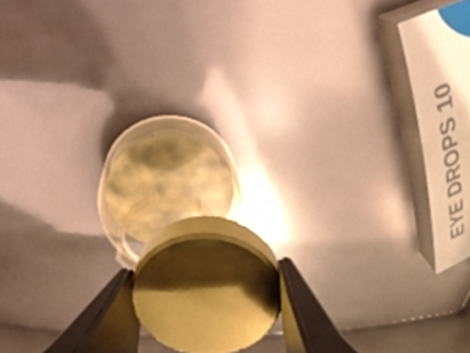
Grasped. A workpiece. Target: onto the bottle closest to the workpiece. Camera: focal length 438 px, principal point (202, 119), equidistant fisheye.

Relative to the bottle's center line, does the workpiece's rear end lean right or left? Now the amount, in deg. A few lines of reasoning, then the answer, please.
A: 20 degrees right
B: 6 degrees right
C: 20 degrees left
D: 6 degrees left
Leading end at (207, 279)
10 mm back along its center line: (206, 302)
If it were straight, that would be at (211, 306)
The difference has a component of 4.8 px left
At about 4.22 px/mm, that's 4.8 / 4.22 = 1.1 mm
Its rear end leans asin(1.1 / 10) = 6° that way, so its leading end points right
Answer: D
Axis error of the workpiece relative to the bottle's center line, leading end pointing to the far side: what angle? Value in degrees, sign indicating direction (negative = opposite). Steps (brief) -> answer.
If it were straight, the workpiece would be seen about 41° from end-on
It's seen about 33° from end-on
Its rear end leans 41 - 33 = 8° to the near side, so its leading end points to the far side
Answer: 8
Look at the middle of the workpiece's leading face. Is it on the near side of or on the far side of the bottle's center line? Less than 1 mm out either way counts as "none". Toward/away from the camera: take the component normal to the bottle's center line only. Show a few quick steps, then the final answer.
Leading end at (207, 279), bottle at (170, 249)
Gap along the axis ≈ 12.0 mm
Pushed straight on, it lands at (204, 252)
Its miss has a component of 5.0 px to the far side
Scale that way ≈ 2.85 px/mm
Offset = 5.0 / 2.85 = 1.8 mm
Answer: far side
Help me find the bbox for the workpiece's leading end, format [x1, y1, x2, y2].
[136, 215, 279, 333]
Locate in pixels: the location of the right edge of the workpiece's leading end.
(279, 277)
